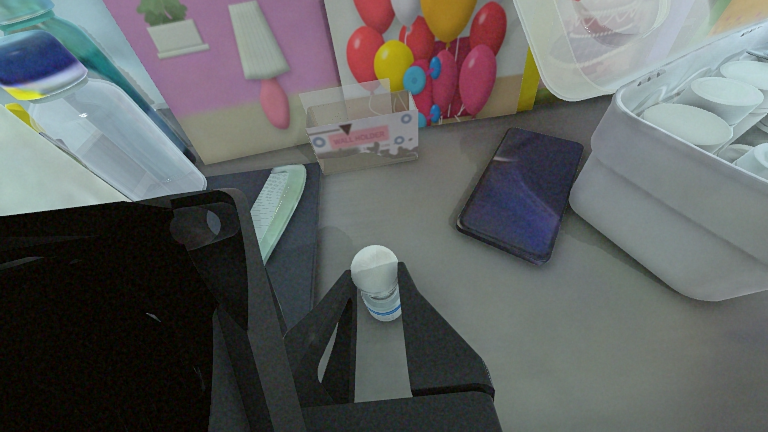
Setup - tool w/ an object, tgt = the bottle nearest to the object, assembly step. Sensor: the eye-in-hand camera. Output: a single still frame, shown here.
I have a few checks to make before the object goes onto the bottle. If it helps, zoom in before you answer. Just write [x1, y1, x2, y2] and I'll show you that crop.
[340, 210, 440, 310]
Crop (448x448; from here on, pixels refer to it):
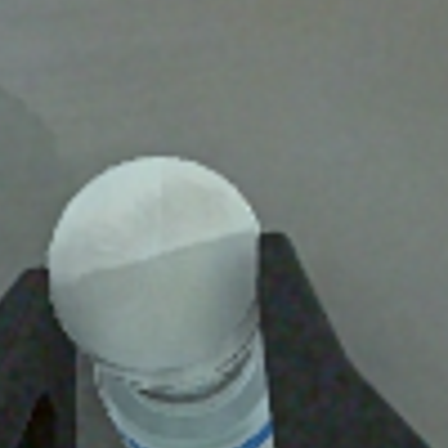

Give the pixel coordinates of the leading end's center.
(167, 282)

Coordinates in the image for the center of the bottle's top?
(182, 329)

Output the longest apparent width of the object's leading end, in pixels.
213 px

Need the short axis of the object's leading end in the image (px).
203 px

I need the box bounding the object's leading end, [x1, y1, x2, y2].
[65, 182, 272, 391]

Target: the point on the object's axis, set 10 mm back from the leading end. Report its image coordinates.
(155, 263)

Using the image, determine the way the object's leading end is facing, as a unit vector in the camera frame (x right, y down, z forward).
[0.12, 0.44, 0.89]

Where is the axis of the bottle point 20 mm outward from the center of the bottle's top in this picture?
(164, 273)

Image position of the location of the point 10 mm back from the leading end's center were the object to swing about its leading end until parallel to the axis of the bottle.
(157, 250)

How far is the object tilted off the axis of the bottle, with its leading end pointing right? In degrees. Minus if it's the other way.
4
